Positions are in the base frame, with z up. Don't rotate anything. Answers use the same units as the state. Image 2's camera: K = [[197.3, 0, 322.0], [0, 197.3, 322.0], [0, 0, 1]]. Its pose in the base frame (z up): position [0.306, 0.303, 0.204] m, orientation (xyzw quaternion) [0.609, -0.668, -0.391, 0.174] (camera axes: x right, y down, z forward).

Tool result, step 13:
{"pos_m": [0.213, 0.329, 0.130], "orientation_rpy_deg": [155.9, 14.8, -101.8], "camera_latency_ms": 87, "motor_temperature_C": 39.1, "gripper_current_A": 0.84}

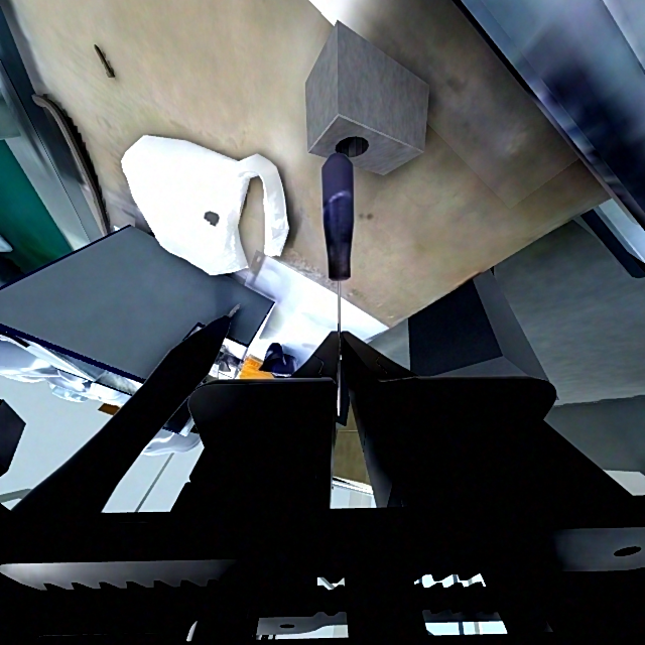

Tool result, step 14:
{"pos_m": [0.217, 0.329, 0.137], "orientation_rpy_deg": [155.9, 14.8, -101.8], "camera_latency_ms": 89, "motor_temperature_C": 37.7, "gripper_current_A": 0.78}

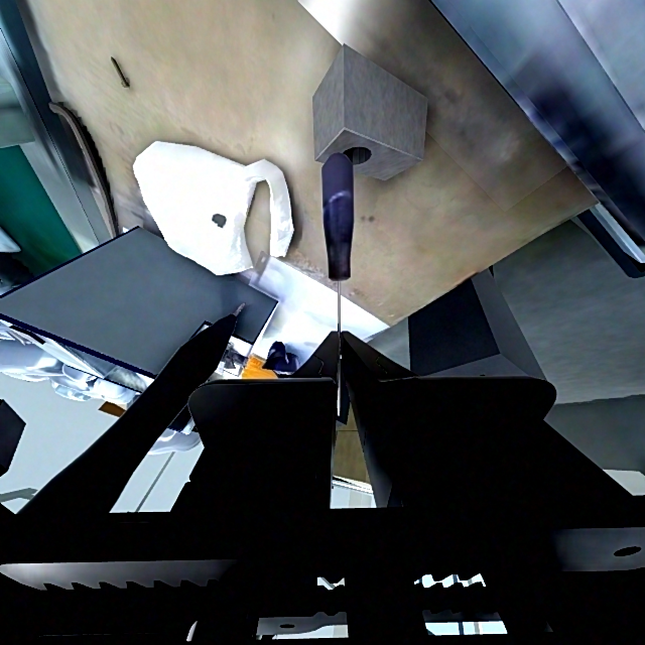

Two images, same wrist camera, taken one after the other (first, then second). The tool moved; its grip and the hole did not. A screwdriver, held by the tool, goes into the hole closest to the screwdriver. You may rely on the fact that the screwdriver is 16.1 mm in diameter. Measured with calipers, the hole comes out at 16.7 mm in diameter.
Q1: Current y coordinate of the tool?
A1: 0.329 m

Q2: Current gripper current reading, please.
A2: 0.78 A

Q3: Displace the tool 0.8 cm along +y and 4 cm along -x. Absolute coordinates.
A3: [0.177, 0.337, 0.137]
